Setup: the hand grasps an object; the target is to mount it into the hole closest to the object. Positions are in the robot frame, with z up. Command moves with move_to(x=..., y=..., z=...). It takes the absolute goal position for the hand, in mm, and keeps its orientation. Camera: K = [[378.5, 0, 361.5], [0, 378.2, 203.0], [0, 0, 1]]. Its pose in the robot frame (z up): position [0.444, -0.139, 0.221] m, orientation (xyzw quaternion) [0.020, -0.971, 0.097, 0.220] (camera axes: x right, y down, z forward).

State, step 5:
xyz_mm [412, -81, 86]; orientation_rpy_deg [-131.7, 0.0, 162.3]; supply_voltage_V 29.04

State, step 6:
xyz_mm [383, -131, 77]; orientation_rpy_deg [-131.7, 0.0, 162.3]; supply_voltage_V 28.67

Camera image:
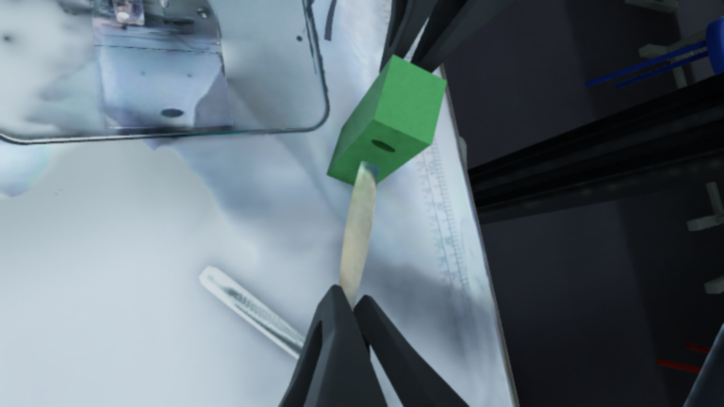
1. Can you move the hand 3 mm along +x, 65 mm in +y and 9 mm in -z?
move_to(x=386, y=-66, z=68)

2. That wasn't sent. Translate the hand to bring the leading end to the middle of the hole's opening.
move_to(x=378, y=-140, z=83)
